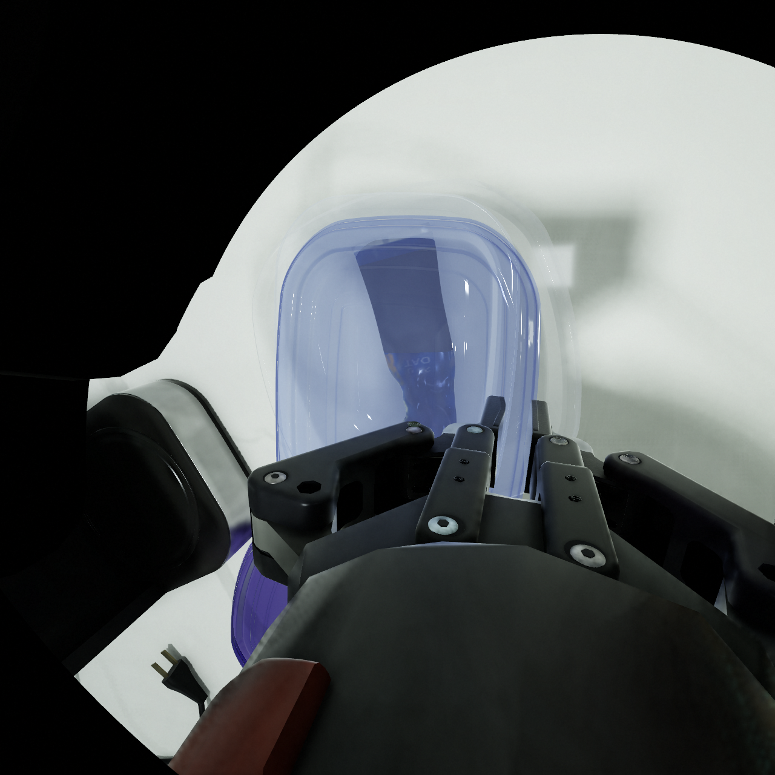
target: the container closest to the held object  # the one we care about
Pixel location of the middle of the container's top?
(383, 370)

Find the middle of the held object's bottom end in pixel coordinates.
(391, 406)

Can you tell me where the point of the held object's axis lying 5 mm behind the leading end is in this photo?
(388, 408)

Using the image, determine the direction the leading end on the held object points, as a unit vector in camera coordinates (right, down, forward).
[0.34, -0.17, 0.92]

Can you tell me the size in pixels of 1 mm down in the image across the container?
2.1

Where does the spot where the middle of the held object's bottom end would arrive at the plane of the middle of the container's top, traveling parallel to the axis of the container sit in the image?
(397, 400)

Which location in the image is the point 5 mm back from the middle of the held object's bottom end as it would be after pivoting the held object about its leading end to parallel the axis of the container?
(388, 409)

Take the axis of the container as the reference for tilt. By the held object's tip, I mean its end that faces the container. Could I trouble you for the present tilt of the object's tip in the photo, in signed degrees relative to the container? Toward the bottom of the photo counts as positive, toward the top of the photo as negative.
+4°

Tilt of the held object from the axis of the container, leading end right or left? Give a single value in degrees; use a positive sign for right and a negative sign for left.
+3

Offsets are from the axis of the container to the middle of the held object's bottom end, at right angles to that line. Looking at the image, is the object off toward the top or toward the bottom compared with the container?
It's off toward the bottom of the image.

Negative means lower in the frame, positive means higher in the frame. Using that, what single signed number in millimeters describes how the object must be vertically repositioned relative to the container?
+14.2 mm
